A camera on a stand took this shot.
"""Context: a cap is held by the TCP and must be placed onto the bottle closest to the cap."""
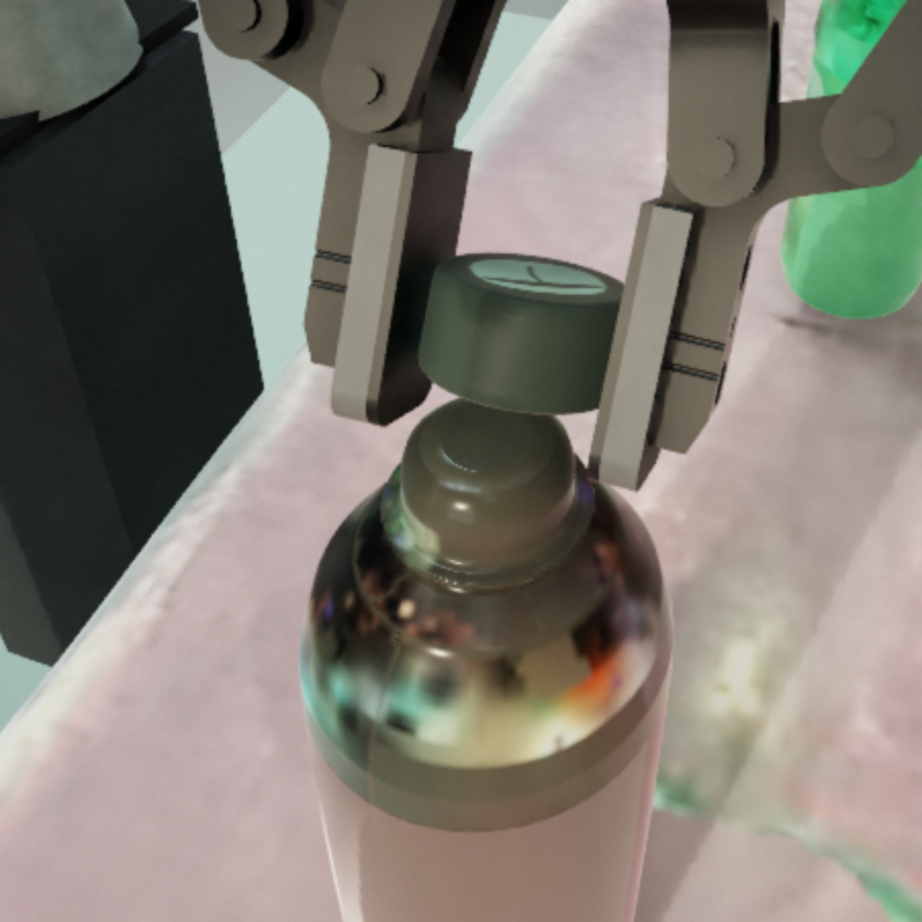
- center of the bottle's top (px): [487, 436]
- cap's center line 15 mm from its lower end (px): [536, 278]
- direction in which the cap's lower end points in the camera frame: [-0.18, 0.97, 0.17]
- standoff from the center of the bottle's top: 13 mm
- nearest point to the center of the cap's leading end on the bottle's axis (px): [485, 371]
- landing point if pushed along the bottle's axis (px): [520, 445]

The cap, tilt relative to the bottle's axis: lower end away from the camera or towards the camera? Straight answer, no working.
towards

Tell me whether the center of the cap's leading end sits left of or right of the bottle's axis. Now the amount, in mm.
right, 5 mm

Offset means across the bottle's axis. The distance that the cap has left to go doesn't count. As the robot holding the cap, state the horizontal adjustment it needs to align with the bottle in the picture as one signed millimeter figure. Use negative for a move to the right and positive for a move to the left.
+5 mm

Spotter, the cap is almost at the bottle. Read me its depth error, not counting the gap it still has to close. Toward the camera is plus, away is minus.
+2 mm

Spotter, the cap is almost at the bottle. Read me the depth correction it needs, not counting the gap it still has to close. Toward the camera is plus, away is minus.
-2 mm

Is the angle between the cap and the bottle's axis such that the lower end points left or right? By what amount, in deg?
left, 10°

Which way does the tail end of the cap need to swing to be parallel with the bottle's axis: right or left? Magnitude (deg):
left, 10°
